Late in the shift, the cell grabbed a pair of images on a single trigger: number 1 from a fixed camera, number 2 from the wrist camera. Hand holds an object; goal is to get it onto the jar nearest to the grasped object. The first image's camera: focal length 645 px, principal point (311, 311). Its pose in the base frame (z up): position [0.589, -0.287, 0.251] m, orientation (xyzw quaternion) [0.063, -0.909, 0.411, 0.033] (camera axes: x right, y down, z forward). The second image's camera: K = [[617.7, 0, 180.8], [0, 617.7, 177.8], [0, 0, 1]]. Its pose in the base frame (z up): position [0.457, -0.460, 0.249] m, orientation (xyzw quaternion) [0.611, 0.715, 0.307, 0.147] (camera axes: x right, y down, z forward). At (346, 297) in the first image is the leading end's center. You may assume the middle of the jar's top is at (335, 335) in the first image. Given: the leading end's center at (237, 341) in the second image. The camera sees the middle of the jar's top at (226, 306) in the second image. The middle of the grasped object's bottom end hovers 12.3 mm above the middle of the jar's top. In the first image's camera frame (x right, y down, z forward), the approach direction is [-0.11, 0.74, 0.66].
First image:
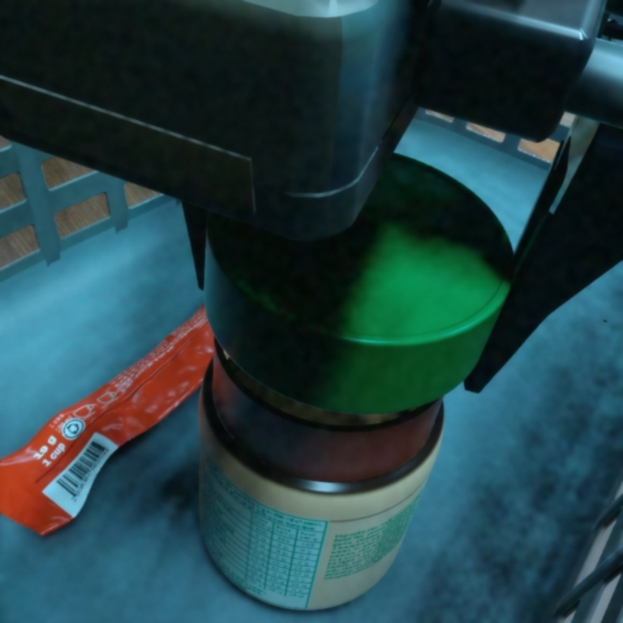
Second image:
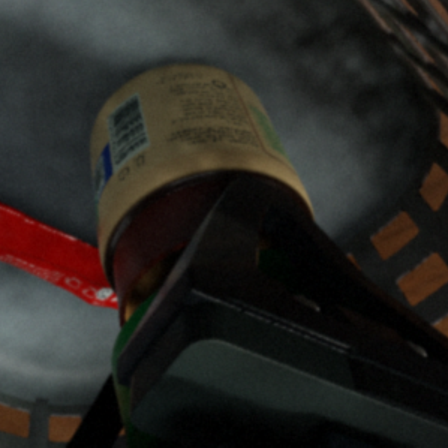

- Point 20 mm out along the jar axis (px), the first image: (347, 271)
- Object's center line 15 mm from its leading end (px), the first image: (358, 248)
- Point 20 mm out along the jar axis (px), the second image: (244, 369)
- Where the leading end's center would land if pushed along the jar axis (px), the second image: (227, 304)
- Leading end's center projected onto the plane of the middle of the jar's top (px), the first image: (339, 335)
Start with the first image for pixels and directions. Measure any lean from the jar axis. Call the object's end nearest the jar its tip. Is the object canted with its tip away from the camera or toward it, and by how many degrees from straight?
Tip away from the camera, 4.1°
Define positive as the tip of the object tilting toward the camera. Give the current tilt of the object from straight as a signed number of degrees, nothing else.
-4.1
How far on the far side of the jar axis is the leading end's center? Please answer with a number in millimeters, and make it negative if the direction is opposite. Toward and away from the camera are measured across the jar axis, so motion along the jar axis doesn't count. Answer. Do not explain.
0.2
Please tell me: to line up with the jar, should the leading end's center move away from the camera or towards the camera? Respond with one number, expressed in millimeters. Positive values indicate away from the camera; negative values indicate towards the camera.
-0.2
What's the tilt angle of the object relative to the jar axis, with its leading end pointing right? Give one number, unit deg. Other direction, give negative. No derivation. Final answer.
-1.4
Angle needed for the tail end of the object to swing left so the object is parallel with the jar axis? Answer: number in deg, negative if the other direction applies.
1.4
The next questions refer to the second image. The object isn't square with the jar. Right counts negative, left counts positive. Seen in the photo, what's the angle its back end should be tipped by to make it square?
4.3°
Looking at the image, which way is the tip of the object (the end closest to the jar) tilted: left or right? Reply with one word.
left
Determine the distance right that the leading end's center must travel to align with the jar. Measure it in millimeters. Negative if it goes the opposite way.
-0.3
